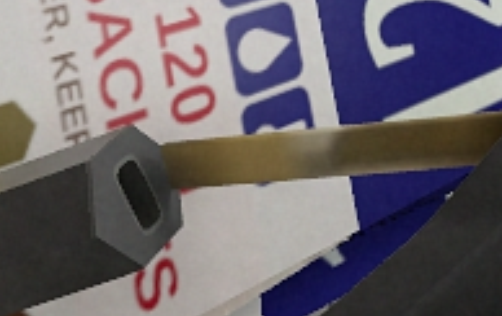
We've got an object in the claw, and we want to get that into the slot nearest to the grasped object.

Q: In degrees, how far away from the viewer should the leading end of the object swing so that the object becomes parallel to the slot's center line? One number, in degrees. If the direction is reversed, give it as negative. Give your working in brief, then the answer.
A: If it were straight, the object would be seen about 52° from end-on
It's seen about 51° from end-on
Its tail end leans 52 - 51 = 1° toward the viewer, so its leading end points away from the viewer
Answer: -1

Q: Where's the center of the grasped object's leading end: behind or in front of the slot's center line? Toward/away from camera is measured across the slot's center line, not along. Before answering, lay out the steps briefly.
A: Leading end at (170,166), slot at (138,194)
Gap along the axis ≈ 2.3 mm
Pushed straight in, it lands at (155,171)
Its miss has a component of 21.5 px away from the viewer
Scale that way ≈ 5.66 px/mm
Offset = 21.5 / 5.66 = 3.8 mm
Answer: behind

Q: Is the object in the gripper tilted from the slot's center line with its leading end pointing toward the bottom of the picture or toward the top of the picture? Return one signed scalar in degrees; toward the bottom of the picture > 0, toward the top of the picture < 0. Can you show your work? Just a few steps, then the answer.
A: Leading end at (170,166)
30 mm back along its center line: (377,148)
If it were straight, that would be at (370,95)
The difference has a component of 52.1 px toward the bottom of the picture
At about 8.28 px/mm, that's 52.1 / 8.28 = 6.3 mm
Its tail end leans asin(6.3 / 30) = 12° that way, so its leading end points toward the top of the picture
Answer: -12

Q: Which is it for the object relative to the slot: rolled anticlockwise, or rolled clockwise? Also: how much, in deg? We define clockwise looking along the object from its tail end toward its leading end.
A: 1° clockwise
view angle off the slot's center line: 50°
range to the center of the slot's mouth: 16.1 cm
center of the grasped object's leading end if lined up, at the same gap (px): (153,189)
